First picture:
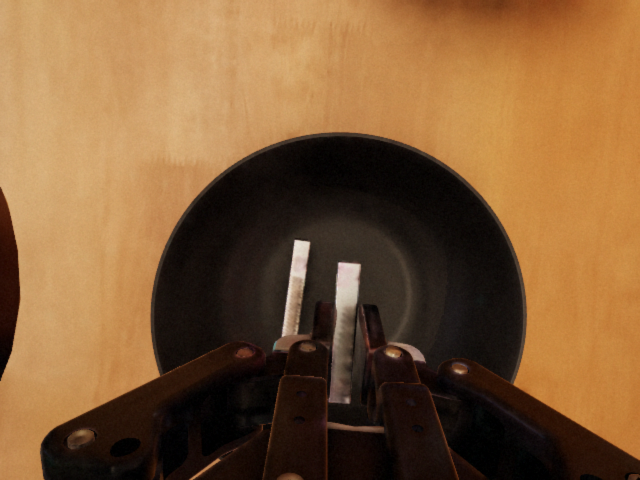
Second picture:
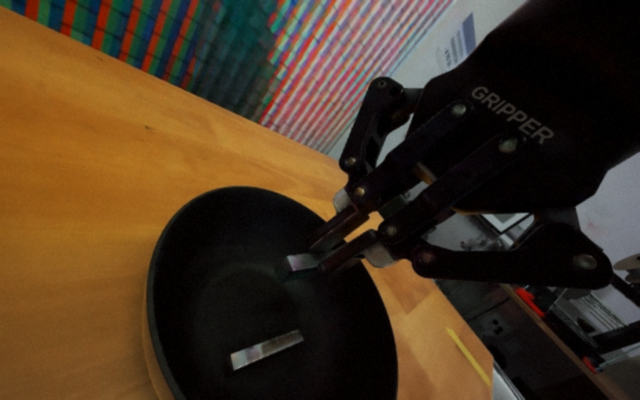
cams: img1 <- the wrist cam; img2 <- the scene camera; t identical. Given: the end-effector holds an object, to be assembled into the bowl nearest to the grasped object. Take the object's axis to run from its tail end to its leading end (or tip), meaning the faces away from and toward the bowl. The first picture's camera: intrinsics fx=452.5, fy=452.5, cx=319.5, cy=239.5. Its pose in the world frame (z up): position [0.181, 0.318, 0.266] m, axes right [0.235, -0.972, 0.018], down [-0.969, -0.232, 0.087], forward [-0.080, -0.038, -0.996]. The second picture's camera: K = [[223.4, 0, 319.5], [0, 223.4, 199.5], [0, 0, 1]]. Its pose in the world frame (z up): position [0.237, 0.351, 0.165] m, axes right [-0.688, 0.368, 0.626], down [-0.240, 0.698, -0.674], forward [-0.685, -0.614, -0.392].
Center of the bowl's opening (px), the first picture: [340, 323]
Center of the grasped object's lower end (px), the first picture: [343, 326]
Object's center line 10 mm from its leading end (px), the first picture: [344, 331]
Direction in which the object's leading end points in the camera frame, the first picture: [0.01, -0.02, 1.00]
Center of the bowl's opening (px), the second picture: [304, 277]
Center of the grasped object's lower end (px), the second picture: [312, 268]
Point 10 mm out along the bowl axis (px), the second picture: [313, 269]
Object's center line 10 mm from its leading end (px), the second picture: [321, 260]
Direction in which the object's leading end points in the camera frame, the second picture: [-0.60, 0.66, 0.46]
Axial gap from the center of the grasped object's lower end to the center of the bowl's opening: 1.05 cm
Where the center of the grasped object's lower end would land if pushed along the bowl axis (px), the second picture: [302, 277]
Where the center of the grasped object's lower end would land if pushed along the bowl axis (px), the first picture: [341, 320]
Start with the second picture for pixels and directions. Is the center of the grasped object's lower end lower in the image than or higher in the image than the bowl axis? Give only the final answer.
Higher
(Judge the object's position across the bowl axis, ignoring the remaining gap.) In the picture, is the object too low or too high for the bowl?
It's too high in the picture.
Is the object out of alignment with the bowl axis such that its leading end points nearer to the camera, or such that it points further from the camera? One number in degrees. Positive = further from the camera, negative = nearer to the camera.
4
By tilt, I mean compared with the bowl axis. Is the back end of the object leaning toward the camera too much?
Yes
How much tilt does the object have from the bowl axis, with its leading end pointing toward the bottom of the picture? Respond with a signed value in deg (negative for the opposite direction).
-1
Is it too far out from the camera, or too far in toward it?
Too far in toward the camera, 1.2 mm.
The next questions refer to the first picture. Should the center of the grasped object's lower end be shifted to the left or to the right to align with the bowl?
Left
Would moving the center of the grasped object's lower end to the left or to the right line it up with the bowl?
Left
